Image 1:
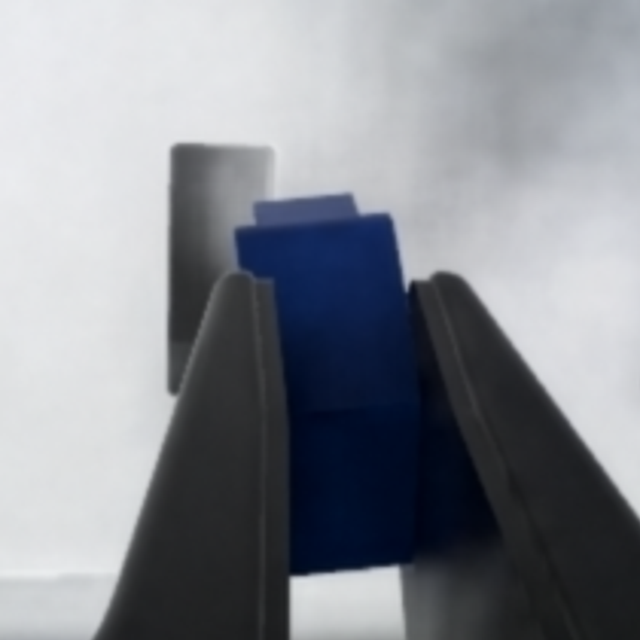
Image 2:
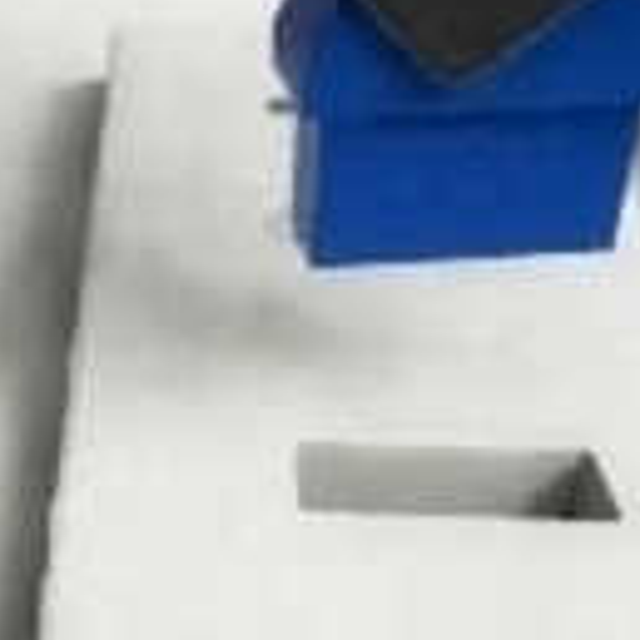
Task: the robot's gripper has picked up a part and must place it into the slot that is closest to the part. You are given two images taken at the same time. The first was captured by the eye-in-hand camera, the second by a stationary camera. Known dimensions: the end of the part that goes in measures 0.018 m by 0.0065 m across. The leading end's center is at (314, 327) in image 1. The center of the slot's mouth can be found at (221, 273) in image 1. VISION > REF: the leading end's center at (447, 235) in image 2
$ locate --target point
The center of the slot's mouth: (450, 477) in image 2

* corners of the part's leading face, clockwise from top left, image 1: (253, 202), (352, 192), (372, 447), (277, 457)
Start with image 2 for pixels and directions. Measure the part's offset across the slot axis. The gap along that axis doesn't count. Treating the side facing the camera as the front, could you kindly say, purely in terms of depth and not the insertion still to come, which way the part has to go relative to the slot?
Toward the front
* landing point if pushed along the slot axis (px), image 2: (414, 423)
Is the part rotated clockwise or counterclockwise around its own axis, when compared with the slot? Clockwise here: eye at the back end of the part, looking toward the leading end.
counterclockwise
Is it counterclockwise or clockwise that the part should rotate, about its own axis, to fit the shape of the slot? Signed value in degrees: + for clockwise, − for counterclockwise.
7
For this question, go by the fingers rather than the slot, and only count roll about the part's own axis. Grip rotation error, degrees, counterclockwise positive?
+7°
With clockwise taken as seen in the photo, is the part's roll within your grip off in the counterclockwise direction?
Yes
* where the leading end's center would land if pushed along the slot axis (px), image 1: (301, 257)
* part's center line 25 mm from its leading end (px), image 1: (347, 482)
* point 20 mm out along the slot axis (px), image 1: (228, 382)
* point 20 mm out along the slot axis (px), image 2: (509, 180)
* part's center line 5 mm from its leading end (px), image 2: (458, 157)
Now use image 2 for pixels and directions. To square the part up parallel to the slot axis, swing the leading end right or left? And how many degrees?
left, 2°
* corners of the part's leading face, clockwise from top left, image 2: (289, 220), (572, 204), (614, 250), (311, 268)
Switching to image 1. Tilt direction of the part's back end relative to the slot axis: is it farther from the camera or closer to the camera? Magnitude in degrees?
closer, 2°
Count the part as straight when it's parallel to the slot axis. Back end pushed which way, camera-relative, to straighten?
Away from the camera.
